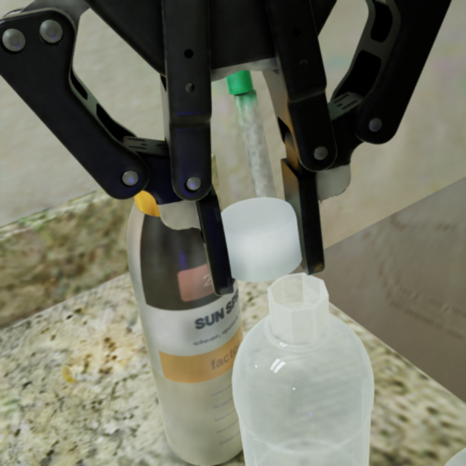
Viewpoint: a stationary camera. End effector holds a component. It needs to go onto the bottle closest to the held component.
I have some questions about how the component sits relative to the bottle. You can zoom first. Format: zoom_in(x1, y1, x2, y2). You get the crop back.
zoom_in(140, 140, 360, 360)
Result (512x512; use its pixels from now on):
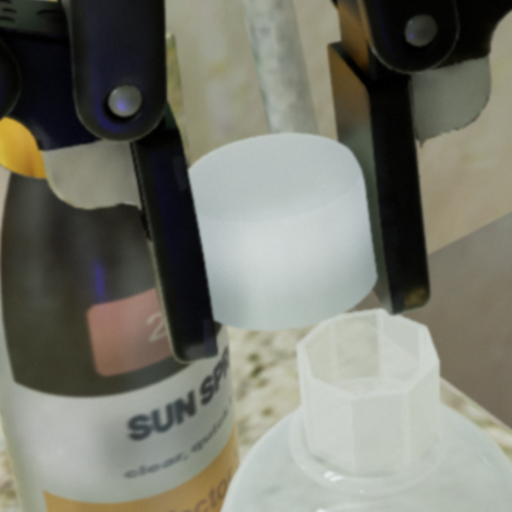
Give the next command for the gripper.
Tilt the component's top 3.0 degrees right and 6.2 degrees closer to the camera, pivoting on its leading end. Move the component 12.0 mm right and 4.0 mm farther from the camera. Then slide it straight on.
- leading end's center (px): x=284, y=280
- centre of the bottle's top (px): x=366, y=352
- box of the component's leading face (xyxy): [192, 234, 378, 331]
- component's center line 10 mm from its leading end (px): x=276, y=223
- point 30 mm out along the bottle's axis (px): x=357, y=200
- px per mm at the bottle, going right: 6.1
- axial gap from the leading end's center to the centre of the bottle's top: 18.9 mm
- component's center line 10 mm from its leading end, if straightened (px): x=279, y=227
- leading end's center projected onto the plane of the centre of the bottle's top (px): x=293, y=373
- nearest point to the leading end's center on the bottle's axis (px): x=361, y=259
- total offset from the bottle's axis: 12.7 mm
